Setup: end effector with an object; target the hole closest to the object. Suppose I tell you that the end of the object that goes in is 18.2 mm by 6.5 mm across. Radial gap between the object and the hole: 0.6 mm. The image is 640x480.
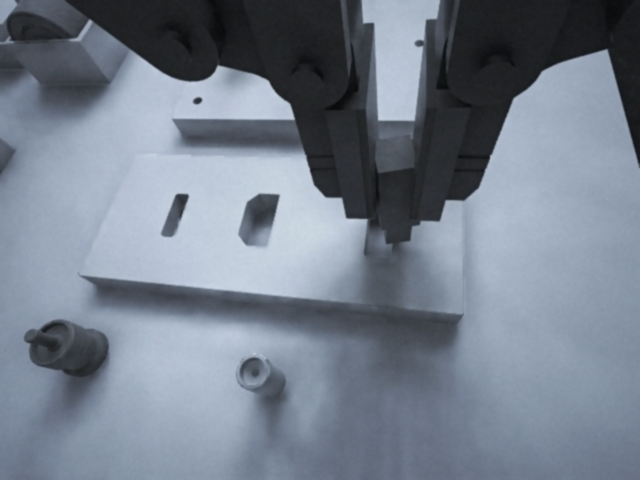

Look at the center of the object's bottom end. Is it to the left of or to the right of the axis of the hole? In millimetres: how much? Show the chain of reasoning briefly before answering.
Leading end at (392, 214), hole at (380, 226)
Gap along the axis ≈ 3.9 mm
Pushed straight in, it lands at (392, 221)
Its miss has a component of 11.7 px to the right
Scale that way ≈ 3.51 px/mm
Offset = 11.7 / 3.51 = 3.3 mm
So: 3.3 mm right
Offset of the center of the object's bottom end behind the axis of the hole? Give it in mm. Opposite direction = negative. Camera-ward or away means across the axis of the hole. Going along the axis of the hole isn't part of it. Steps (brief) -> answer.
Leading end at (392, 214), hole at (380, 226)
Gap along the axis ≈ 3.9 mm
Pushed straight in, it lands at (392, 221)
Its miss has a component of 4.8 px away from the viewer
Scale that way ≈ 3.0 px/mm
Offset = 4.8 / 3.0 = 1.6 mm
So: 1.6
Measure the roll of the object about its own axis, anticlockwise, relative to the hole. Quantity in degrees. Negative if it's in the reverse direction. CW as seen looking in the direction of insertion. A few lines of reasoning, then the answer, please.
Across its leading end, its midline runs from (380, 216) to (404, 212)
Matched to the hole, that would run from (380, 213) to (404, 214)
So it's rolled about 14° anticlockwise
So: 14
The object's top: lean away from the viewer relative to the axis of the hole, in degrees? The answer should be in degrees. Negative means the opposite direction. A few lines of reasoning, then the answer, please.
Leading end at (392, 214)
20 mm back along its center line: (393, 169)
If it were straight, that would be at (394, 169)
The difference has a component of 0.6 px away from the viewer
At about 3.41 px/mm, that's 0.6 / 3.41 = 0.2 mm
Its top leans asin(0.2 / 20) = 1° that way, so its leading end points toward the viewer
So: 1
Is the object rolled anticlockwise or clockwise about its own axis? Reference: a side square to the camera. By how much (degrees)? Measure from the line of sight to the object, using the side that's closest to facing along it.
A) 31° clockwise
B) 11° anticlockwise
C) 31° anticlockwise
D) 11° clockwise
B
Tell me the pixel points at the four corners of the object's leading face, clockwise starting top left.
(375, 189), (398, 186), (410, 240), (386, 244)
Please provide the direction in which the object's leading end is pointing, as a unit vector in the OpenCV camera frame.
[0.15, 0.47, 0.87]
